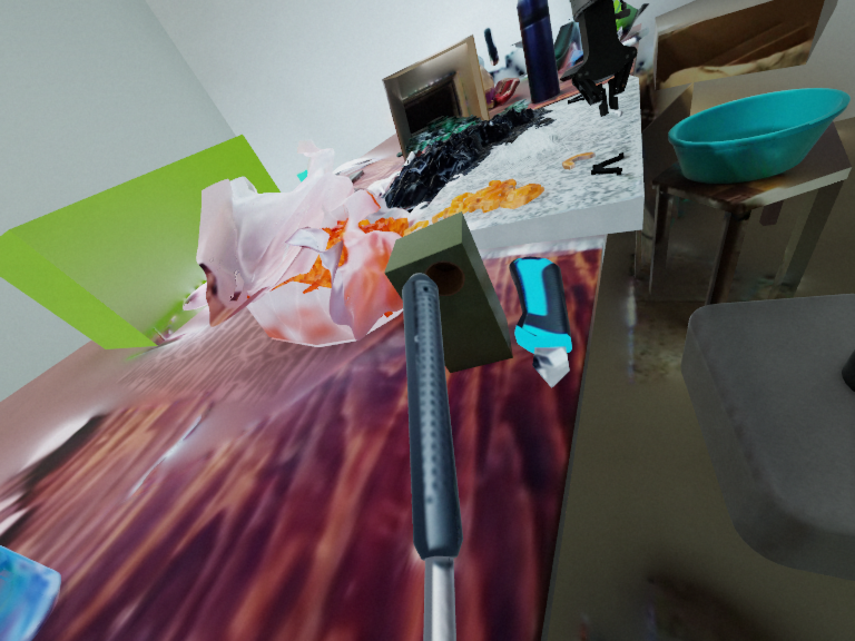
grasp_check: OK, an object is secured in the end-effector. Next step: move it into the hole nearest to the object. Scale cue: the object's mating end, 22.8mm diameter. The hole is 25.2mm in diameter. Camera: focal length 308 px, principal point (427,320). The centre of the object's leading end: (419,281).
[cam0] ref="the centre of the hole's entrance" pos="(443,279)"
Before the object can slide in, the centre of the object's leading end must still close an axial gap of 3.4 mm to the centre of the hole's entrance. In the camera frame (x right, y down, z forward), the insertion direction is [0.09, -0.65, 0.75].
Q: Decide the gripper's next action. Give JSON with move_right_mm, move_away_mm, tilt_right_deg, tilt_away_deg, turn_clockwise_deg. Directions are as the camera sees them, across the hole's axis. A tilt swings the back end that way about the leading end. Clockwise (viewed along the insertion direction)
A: {"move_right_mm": 15.8, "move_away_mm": -1.9, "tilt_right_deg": -8, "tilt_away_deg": -5, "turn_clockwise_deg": 0}
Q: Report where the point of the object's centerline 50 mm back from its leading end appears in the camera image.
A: (421,339)
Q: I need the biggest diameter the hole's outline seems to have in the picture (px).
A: 38 px
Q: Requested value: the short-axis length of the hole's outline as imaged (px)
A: 32 px
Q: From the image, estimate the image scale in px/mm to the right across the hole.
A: 1.5
